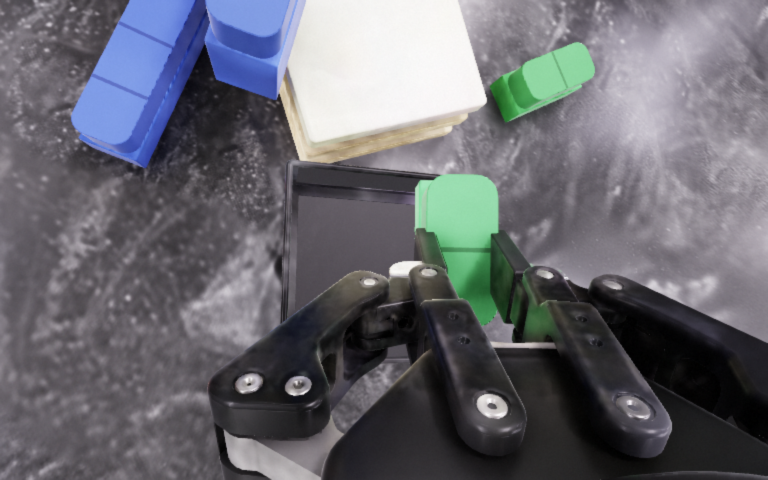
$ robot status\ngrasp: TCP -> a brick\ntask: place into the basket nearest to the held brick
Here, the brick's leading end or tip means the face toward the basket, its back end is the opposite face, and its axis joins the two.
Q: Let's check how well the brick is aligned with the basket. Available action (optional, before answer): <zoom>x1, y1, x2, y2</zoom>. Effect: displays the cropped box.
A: <zoom>210, 80, 590, 460</zoom>
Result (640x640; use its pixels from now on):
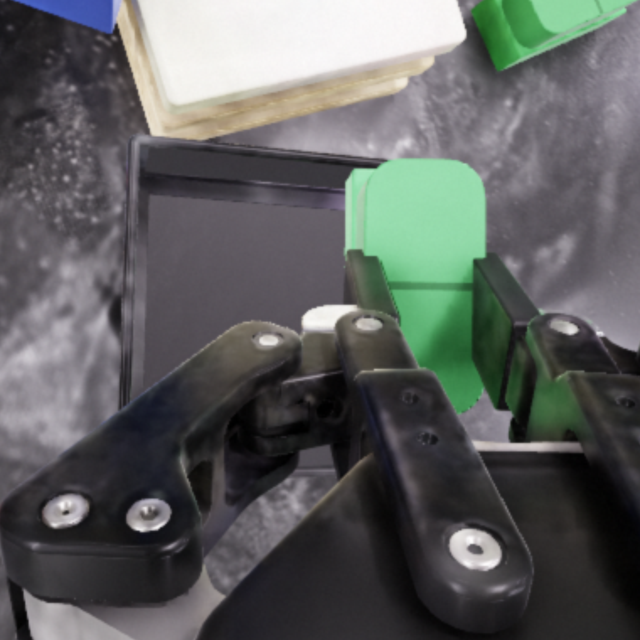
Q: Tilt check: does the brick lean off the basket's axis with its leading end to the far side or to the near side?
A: far side
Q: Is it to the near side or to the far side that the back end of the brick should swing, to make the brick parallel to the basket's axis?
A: far side
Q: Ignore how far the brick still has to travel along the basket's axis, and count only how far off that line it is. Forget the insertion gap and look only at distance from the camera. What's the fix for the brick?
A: Move it toward the camera.
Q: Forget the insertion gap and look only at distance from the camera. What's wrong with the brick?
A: Too far from the camera.
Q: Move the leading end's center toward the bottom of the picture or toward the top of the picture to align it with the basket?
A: down
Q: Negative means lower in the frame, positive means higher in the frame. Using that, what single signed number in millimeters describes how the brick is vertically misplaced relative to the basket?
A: +5.8 mm
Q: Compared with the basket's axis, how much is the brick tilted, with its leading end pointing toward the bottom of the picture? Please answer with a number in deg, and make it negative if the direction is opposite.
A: 0
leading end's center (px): [397, 289]
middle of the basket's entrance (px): [295, 312]
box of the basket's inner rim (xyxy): [124, 143, 441, 476]
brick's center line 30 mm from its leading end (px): [419, 287]
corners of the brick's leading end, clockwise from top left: [345, 180], [451, 182], [450, 399], [343, 398]
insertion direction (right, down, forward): [-0.26, 0.06, 0.96]
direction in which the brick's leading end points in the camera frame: [-0.02, 0.05, 1.00]
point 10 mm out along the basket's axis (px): [303, 312]
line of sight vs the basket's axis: 15°
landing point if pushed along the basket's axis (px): [353, 292]
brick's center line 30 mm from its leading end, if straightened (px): [447, 285]
